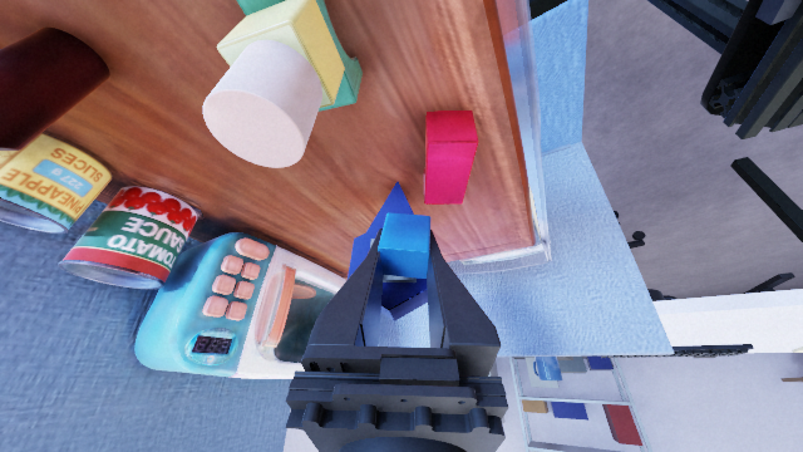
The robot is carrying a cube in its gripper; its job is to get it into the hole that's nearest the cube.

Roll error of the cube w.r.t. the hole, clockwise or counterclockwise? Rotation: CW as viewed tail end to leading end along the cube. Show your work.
Across its leading end, its midline runs from (385, 256) to (428, 260)
Matched to the hole, that would run from (385, 258) to (428, 259)
So it's rolled about 5° clockwise
Final answer: Clockwise

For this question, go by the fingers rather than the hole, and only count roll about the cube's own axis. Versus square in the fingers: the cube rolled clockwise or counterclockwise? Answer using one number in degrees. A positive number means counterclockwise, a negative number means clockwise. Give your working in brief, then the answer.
Across its leading end, its midline runs from (385, 256) to (428, 260)
Square in the fingers, that would run from (385, 258) to (428, 259)
So it's rolled about 6° clockwise
Final answer: -6

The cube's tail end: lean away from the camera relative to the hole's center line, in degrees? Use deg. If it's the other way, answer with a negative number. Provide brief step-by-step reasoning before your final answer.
Leading end at (406, 258)
20 mm back along its center line: (406, 240)
If it were straight, that would be at (404, 245)
The difference has a component of 4.6 px farther from the camera
At about 1.41 px/mm, that's 4.6 / 1.41 = 3.3 mm
Its tail end leans asin(3.3 / 20) = 9° that way, so its leading end points closer to the camera
Final answer: 9

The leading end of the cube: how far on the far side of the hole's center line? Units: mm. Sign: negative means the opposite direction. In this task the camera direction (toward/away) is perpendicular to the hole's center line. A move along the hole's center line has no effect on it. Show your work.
Leading end at (406, 258), hole at (392, 259)
Gap along the axis ≈ 9.1 mm
Pushed straight in, it lands at (407, 264)
Its miss has a component of 7.9 px closer to the camera
Scale that way ≈ 1.27 px/mm
Offset = 7.9 / 1.27 = 6.2 mm
Final answer: -6.2

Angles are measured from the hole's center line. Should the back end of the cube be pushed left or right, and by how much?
Left, 5°

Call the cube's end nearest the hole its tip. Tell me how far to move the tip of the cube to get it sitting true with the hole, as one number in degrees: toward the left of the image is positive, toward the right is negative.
-5°

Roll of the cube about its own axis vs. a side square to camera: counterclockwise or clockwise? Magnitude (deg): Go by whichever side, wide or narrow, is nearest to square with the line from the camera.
7° clockwise
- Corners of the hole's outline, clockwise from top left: (373, 241), (414, 240), (413, 279), (369, 279)
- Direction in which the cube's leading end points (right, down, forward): [0.02, 0.68, 0.73]
